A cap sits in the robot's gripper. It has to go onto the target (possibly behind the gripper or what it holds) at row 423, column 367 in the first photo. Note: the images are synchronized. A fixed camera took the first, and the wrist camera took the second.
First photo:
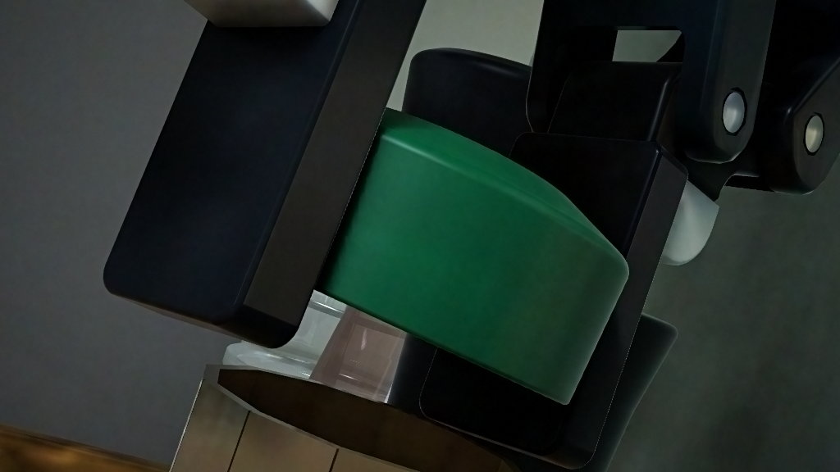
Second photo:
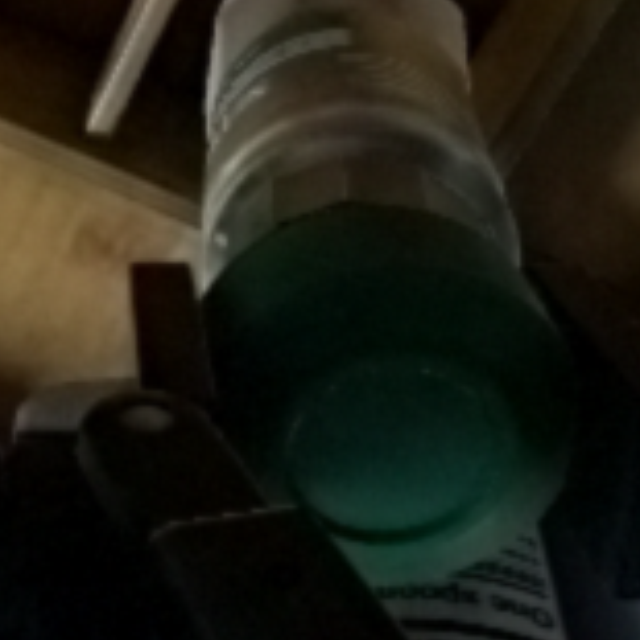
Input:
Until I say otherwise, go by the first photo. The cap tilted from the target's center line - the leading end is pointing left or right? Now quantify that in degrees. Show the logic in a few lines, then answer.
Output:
Leading end at (383, 321)
10 mm back along its center line: (424, 233)
If it were straight, that would be at (415, 229)
The difference has a component of 9.6 px right
At about 9.76 px/mm, that's 9.6 / 9.76 = 1.0 mm
Its rear end leans asin(1.0 / 10) = 6° that way, so its leading end points left
So: 6° left
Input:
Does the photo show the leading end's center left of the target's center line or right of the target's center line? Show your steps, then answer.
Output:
Leading end at (383, 321), target at (367, 423)
Gap along the axis ≈ 10.2 mm
Pushed straight on, it lands at (351, 416)
Its miss has a component of 18.0 px left
Scale that way ≈ 9.84 px/mm
Offset = 18.0 / 9.84 = 1.8 mm
So: left
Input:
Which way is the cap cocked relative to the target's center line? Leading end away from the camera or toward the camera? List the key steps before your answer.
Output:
If it were straight, the cap would be seen about 86° from end-on
It's seen about 90° from end-on
Its rear end leans 90 - 86 = 4° away from the camera, so its leading end points toward the camera
So: toward
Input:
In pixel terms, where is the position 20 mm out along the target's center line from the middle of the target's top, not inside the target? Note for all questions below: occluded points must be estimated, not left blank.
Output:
(432, 236)
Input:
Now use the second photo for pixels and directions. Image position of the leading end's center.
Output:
(360, 360)
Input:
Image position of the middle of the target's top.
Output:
(360, 329)
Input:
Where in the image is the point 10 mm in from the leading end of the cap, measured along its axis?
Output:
(376, 411)
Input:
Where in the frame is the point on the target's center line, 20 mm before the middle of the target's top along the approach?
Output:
(370, 423)
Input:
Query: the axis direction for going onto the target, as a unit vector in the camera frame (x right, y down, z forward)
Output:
[0.15, -0.43, 0.89]
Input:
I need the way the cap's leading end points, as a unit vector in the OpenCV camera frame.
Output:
[0.03, -0.44, 0.90]
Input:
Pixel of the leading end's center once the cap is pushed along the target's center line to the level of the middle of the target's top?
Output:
(356, 315)
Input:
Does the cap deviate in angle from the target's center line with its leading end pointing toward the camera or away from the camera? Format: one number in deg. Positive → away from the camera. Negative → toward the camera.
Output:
-2
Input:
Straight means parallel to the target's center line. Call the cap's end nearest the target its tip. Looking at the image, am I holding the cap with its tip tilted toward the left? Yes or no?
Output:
Yes
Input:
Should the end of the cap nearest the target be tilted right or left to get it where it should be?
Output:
right
